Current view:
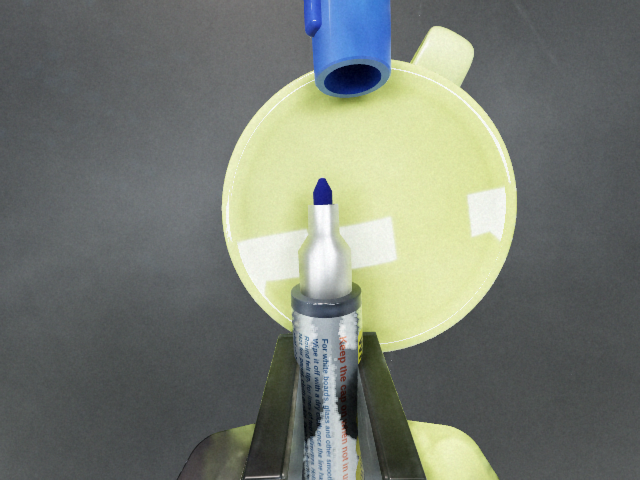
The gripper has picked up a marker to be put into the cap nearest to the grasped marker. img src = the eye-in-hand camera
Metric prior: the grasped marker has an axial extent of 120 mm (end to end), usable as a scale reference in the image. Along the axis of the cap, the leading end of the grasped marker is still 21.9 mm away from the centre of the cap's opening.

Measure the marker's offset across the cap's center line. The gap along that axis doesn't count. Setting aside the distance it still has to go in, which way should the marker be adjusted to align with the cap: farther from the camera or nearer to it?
Farther

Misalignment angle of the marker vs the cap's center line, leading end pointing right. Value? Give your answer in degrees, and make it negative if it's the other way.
1

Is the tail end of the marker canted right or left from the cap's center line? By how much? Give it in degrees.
Left, 1°

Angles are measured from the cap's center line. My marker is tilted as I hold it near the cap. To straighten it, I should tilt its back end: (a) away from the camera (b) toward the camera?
b

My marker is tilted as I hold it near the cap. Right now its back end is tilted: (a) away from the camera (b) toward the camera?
a

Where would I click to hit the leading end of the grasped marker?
[322, 177]

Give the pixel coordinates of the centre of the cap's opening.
[352, 80]

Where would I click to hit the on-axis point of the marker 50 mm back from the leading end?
[328, 369]

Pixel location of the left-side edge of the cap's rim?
[323, 83]

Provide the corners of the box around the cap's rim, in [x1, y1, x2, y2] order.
[324, 64, 381, 94]

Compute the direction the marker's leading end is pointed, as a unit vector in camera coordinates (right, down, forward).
[-0.04, -0.98, -0.17]

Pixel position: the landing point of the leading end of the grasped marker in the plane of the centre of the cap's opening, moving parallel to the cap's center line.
[317, 77]
